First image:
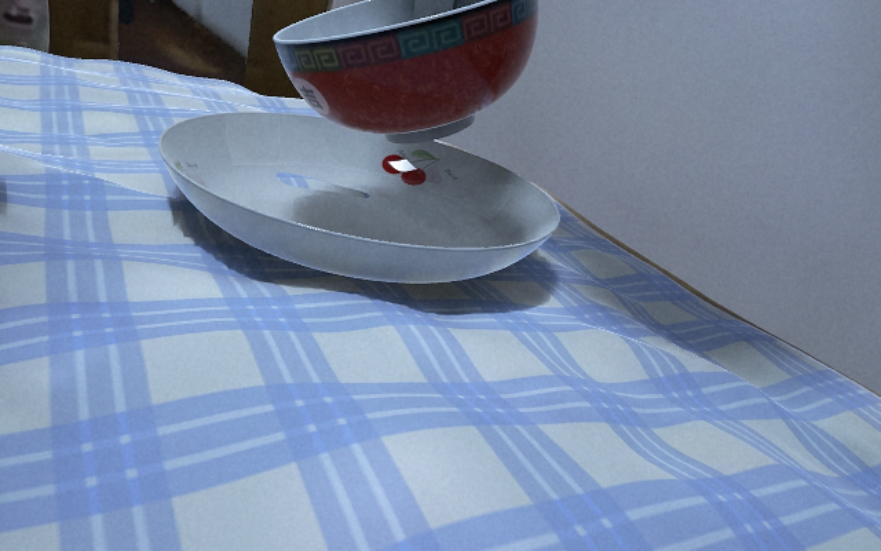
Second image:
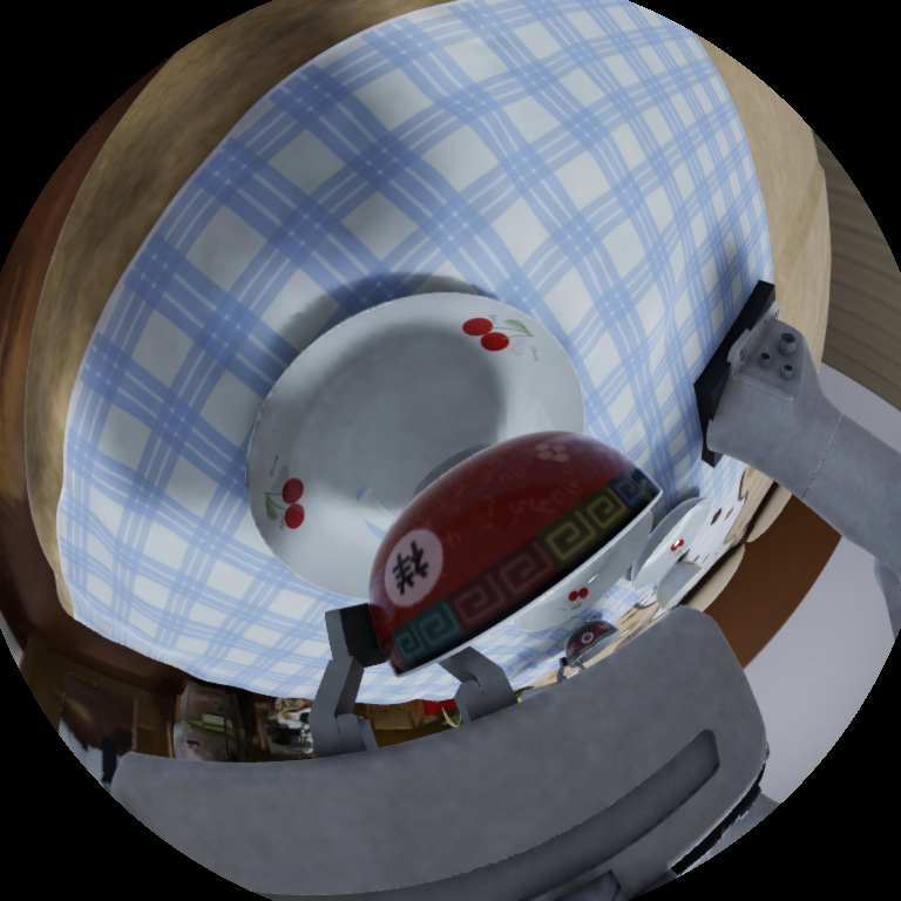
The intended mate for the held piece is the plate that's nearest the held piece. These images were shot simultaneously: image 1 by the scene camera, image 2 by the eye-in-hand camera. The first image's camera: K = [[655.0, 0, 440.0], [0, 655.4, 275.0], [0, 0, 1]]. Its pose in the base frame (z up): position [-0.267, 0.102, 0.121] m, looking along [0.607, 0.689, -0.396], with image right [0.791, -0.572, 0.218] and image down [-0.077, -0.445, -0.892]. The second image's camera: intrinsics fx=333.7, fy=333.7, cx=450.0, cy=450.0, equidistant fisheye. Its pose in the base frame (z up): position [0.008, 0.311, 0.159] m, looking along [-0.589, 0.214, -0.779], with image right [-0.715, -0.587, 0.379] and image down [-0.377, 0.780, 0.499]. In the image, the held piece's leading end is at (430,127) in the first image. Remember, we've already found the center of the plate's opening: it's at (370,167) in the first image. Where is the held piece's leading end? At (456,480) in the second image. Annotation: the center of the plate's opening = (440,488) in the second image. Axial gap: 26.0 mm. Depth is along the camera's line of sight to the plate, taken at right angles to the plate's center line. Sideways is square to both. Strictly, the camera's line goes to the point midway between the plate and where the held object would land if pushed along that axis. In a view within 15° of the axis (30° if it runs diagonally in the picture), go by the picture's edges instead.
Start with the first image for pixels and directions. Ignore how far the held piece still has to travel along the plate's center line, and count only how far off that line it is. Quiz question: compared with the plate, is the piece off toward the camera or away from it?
Toward it
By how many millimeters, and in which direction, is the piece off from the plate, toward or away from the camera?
4 mm toward the camera
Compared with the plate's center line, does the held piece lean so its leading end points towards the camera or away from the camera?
Away
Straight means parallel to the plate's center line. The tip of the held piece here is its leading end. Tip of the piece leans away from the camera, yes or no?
Yes
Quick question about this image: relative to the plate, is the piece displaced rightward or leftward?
It's displaced rightward.
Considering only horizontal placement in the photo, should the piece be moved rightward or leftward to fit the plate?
It should be moved leftward.
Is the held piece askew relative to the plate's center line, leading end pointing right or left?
Right
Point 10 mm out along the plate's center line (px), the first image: (373,147)
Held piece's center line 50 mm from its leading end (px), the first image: (406,15)
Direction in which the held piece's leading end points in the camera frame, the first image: [0.20, 0.86, 0.48]
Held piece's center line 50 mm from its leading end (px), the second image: (528,583)
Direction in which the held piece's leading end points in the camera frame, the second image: [-0.52, -0.73, 0.45]
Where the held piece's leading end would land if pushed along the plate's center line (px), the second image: (434,448)
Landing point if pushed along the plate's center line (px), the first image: (418,179)
